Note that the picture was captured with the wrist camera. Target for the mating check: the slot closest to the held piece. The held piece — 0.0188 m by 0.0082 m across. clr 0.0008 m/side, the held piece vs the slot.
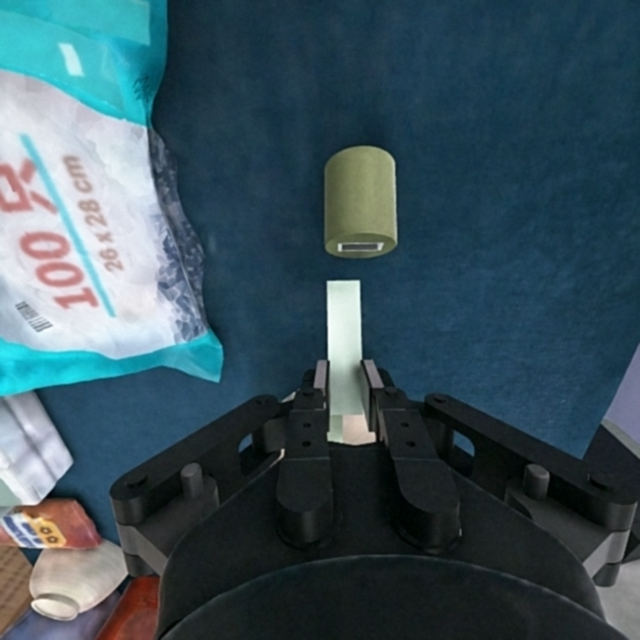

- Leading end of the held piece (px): [343, 282]
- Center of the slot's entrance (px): [360, 247]
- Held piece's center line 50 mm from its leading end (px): [344, 367]
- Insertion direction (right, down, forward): [0.00, -0.99, 0.11]
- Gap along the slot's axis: 16.4 mm
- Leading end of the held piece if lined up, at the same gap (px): [360, 276]
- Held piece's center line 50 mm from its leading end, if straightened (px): [343, 367]
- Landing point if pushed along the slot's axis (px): [342, 255]

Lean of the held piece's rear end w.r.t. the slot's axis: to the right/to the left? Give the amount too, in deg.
Right, 1°

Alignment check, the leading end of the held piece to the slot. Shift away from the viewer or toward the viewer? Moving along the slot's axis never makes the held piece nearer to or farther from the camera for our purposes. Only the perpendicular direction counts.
Toward

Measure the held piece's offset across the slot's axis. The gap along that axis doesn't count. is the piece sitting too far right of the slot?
no

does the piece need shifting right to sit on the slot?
yes

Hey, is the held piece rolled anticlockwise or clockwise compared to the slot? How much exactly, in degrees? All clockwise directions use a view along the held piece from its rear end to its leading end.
Clockwise, 3°

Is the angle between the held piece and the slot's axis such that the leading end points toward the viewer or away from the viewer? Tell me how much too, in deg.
0°

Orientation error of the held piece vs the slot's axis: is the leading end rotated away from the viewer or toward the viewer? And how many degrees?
0°
